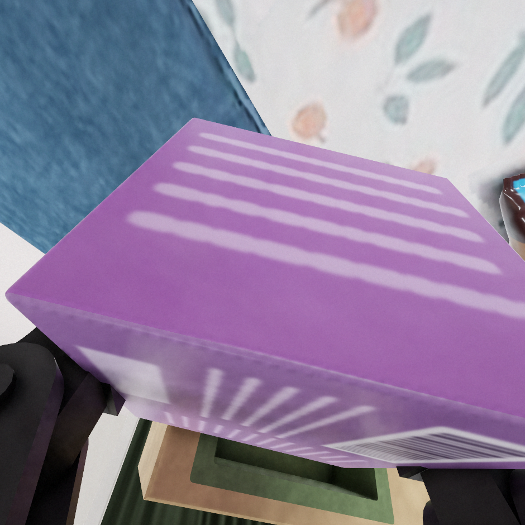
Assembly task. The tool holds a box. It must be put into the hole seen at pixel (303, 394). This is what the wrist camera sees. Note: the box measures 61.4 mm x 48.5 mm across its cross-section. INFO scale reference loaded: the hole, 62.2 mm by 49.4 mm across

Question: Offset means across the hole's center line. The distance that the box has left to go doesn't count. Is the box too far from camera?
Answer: No
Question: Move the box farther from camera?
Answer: Yes
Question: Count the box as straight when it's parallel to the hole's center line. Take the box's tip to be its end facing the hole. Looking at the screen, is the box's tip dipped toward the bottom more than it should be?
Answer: Yes
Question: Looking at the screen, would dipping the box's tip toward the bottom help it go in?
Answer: No
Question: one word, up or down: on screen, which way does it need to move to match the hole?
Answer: down
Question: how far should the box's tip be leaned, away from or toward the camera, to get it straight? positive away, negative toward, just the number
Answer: -11°
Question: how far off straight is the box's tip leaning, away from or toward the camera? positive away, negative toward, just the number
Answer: +11°
